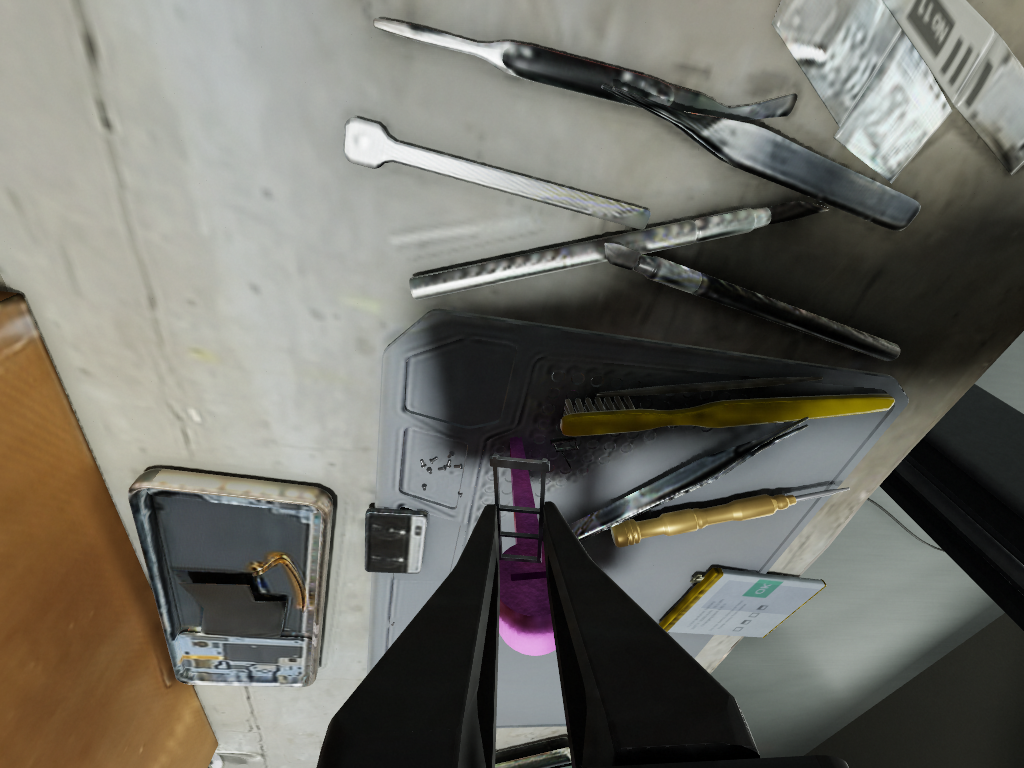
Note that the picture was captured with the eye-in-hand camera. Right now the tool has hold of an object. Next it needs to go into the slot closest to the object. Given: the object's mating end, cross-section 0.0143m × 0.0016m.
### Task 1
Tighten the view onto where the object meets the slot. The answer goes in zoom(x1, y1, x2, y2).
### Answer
zoom(390, 440, 610, 660)
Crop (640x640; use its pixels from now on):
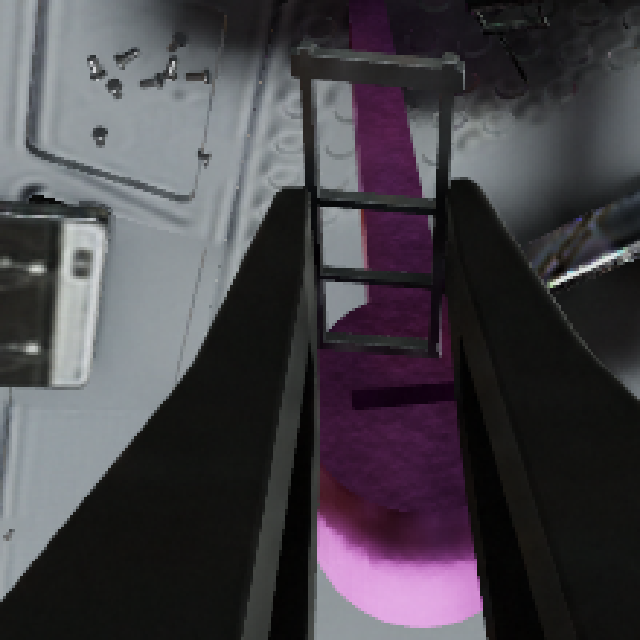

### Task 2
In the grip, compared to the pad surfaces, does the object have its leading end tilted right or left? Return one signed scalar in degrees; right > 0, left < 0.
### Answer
-1.5

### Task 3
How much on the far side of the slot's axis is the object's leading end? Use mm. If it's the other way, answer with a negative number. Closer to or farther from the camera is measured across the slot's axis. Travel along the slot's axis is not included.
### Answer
3

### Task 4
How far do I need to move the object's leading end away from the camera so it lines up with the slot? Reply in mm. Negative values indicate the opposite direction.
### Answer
-3

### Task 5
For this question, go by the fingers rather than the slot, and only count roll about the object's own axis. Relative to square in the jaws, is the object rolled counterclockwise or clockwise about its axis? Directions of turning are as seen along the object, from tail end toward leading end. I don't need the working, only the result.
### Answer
Clockwise

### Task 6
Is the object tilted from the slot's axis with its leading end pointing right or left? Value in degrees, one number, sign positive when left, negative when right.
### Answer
0.3

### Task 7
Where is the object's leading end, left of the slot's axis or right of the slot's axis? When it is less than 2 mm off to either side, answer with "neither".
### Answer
Left

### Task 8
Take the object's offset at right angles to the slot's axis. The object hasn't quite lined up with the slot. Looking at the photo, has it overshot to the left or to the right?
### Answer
It has overshot to the left.

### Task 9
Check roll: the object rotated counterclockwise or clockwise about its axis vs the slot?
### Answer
Clockwise

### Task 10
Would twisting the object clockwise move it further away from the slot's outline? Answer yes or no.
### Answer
Yes

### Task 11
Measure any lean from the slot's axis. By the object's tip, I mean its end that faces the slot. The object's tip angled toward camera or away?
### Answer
toward

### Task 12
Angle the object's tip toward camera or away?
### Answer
away
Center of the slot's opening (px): (420, 394)
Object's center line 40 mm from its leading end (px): (374, 69)
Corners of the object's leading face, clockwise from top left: (315, 338), (441, 354), (440, 366), (312, 350)
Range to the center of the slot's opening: 15.7 cm
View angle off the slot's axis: 32.3 deg
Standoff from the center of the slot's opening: 3 mm
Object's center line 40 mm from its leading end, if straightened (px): (371, 95)
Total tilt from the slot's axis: 5.1 deg
